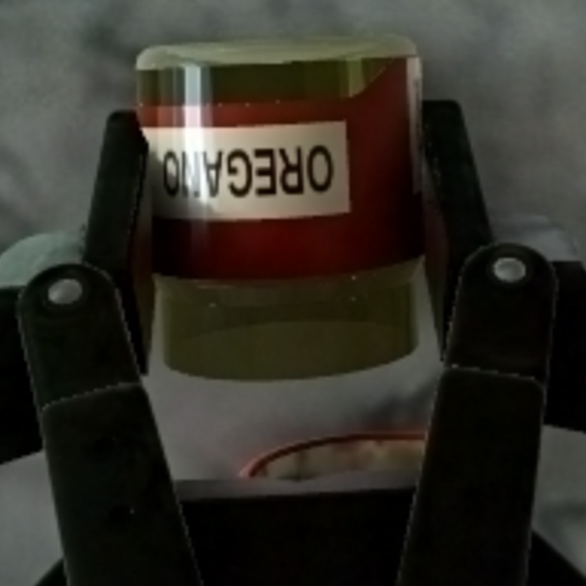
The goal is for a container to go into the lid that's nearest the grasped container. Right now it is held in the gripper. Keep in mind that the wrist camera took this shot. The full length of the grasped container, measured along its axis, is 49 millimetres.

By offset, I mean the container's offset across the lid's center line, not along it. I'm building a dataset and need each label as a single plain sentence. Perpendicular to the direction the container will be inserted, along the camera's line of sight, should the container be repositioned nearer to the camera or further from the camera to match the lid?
It should be repositioned further from the camera.
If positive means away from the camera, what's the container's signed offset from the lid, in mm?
-4 mm
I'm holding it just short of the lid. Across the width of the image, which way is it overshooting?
To the left.
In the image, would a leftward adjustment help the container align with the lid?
No
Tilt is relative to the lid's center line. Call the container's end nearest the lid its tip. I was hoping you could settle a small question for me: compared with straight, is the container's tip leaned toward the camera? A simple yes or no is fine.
No
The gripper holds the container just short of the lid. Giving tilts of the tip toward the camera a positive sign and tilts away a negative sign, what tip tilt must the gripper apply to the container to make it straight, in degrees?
+2°
